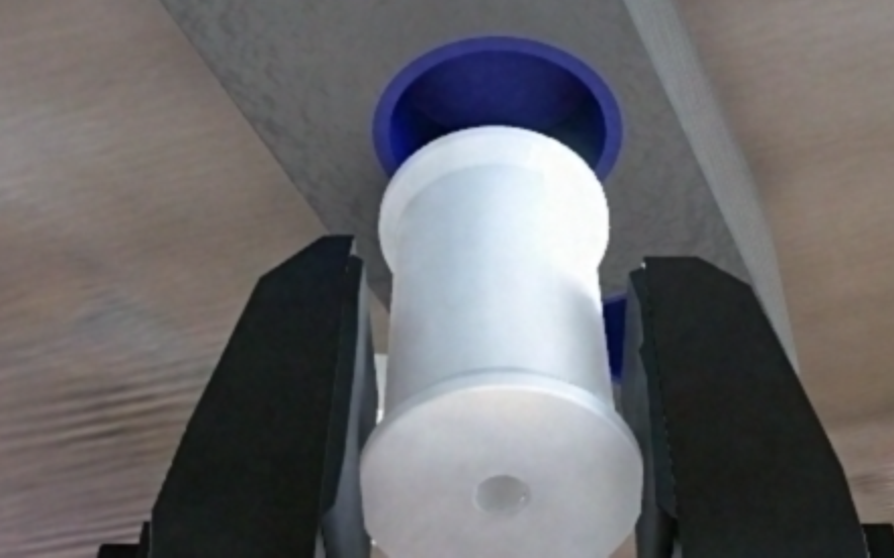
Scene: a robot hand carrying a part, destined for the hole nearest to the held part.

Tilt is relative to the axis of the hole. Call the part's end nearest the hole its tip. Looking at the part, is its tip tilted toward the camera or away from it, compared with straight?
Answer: away
